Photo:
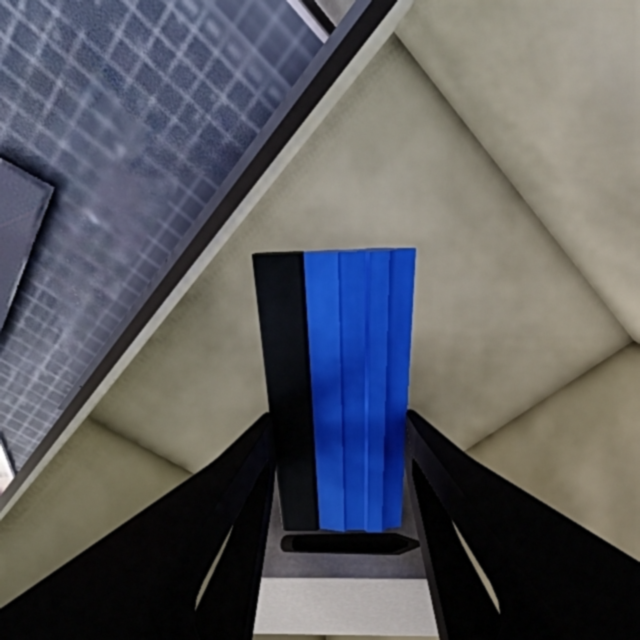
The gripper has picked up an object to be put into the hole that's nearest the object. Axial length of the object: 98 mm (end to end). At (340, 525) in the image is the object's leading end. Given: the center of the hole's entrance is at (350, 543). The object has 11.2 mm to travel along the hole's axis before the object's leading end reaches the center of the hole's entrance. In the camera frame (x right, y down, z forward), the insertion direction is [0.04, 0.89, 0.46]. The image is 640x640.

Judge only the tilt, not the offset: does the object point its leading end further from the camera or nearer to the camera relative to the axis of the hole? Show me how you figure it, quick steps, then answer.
If it were straight, the object would be seen about 32° from end-on
It's seen about 39° from end-on
Its tail end leans 39 - 32 = 7° further from the camera, so its leading end points nearer to the camera
Final answer: nearer
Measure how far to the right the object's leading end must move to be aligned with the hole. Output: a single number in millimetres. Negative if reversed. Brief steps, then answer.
Leading end at (340, 525), hole at (350, 543)
Gap along the axis ≈ 11.2 mm
Pushed straight in, it lands at (341, 543)
Its miss has a component of 8.9 px to the left
Scale that way ≈ 2.68 px/mm
Offset = 8.9 / 2.68 = 3.3 mm
Final answer: 3.3
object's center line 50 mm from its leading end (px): (337, 407)
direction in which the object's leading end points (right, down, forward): [0.04, 0.94, 0.35]
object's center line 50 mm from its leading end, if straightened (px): (338, 420)
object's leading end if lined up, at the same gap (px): (350, 525)
